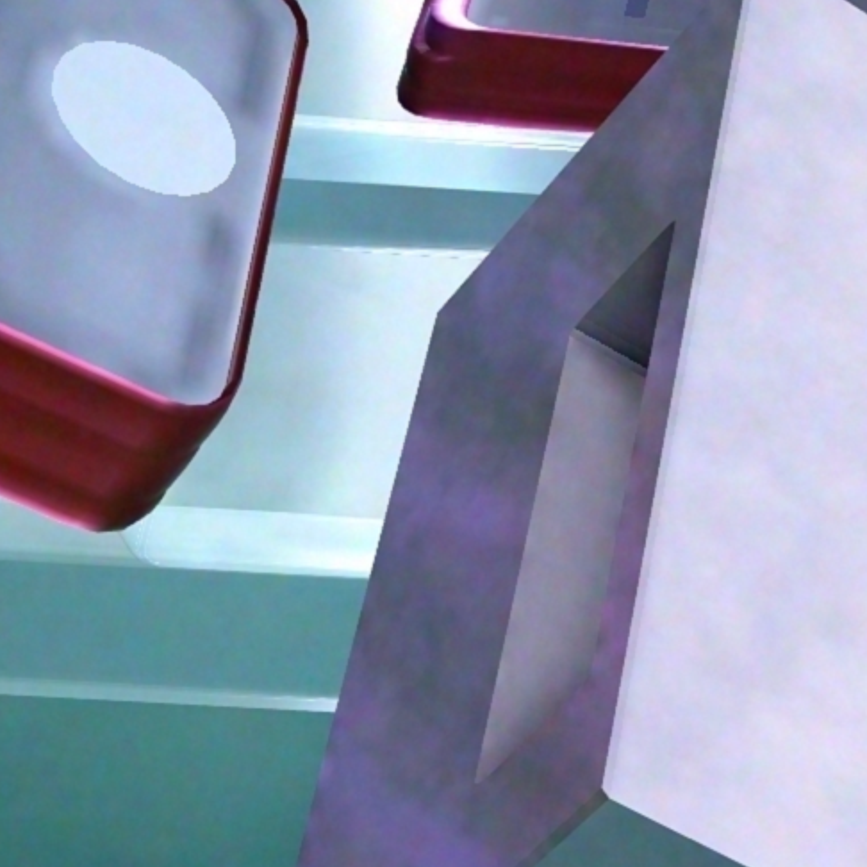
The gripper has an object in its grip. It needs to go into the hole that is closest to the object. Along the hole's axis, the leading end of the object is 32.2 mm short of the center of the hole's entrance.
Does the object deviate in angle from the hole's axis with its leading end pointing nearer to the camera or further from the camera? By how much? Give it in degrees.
Further, 2°
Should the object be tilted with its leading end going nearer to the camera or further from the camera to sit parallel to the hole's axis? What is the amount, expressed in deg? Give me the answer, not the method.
Nearer, 2°
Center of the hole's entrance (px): [579, 489]
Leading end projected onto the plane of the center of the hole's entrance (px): [575, 451]
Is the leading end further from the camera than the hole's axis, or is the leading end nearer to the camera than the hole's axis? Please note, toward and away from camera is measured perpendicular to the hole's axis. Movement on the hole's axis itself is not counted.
Further
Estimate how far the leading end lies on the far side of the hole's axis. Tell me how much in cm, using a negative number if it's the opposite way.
0.6
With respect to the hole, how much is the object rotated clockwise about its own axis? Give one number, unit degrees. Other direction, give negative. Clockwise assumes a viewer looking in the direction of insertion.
-2
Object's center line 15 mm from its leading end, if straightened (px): [65, 173]
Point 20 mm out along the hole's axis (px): [367, 375]
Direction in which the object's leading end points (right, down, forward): [0.82, 0.39, 0.42]
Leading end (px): [235, 266]
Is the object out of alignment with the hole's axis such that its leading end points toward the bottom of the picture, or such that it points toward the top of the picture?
Up
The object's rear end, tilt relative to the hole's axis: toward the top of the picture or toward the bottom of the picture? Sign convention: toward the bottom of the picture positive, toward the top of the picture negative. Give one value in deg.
3
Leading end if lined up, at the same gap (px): [231, 301]
